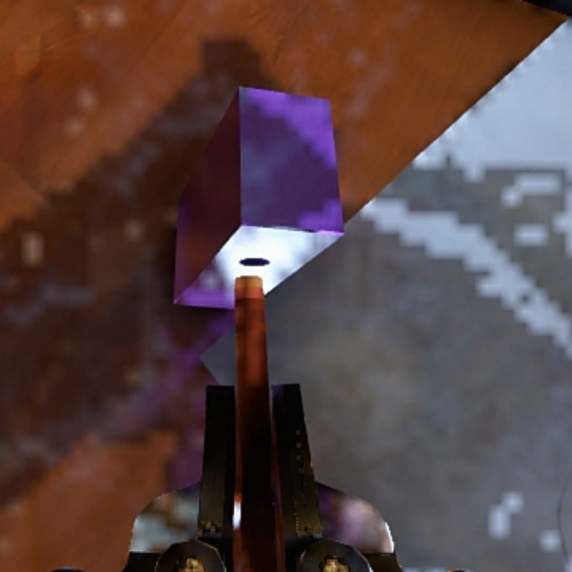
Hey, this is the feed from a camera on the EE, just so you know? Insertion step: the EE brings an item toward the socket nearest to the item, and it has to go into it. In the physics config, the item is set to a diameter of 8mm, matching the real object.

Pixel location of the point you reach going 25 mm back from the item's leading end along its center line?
(252, 380)
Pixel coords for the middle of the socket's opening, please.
(254, 262)
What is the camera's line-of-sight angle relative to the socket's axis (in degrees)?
74
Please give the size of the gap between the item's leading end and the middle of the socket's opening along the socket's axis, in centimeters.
0.45
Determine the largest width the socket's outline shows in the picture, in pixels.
32
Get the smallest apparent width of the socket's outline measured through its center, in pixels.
10
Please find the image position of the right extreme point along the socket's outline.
(270, 262)
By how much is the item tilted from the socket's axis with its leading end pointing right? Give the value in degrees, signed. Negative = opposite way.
-1
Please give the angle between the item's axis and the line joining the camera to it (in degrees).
76
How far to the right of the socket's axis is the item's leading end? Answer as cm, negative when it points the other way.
-0.17
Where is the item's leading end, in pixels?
(248, 278)
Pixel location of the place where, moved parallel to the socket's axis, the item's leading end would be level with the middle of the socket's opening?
(248, 261)
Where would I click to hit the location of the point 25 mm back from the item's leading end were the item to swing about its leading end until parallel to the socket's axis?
(250, 380)
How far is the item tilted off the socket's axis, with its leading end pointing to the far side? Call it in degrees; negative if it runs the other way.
-1
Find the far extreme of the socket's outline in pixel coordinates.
(254, 267)
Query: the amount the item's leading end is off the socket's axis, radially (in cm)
0.17
